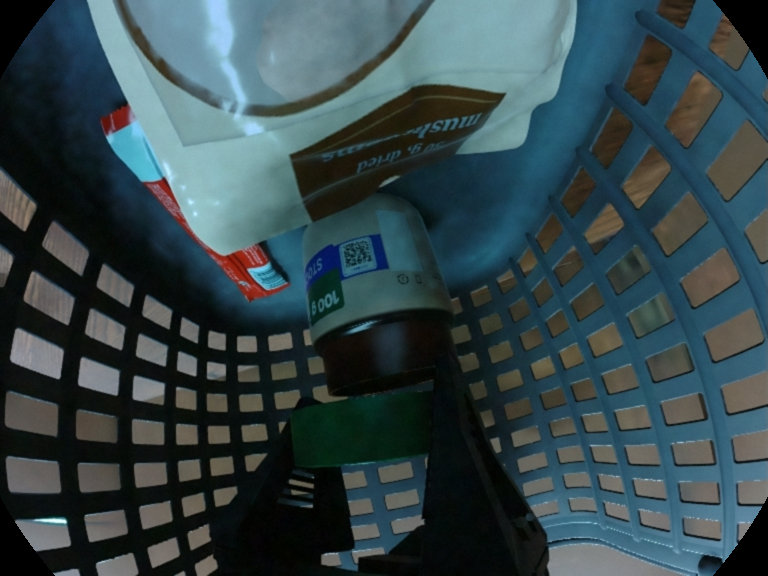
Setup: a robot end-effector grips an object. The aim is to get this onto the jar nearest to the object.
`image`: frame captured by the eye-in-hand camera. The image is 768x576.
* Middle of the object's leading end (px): x=373, y=410
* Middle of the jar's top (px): x=395, y=383
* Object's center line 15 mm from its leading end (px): x=378, y=446
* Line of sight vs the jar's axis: 83.4°
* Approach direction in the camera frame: [-0.20, -0.89, 0.42]
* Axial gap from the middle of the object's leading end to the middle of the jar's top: 1.01 cm
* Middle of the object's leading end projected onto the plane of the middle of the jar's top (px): x=368, y=386
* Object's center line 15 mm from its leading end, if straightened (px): x=381, y=445
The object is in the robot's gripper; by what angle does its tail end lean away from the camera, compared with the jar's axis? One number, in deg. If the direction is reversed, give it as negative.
-5.5
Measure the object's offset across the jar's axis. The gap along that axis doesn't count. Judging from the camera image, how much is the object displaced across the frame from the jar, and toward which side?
11.4 mm toward the left
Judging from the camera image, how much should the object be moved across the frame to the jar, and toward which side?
11.4 mm toward the right
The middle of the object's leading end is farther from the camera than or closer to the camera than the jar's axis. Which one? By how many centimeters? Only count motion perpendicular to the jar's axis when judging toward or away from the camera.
Hard to tell from this view: somewhere between 2.00 cm closer and 0.40 cm closer. A closer look or another angle would help.
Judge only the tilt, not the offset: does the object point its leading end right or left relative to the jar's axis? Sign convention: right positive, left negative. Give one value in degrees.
3.7
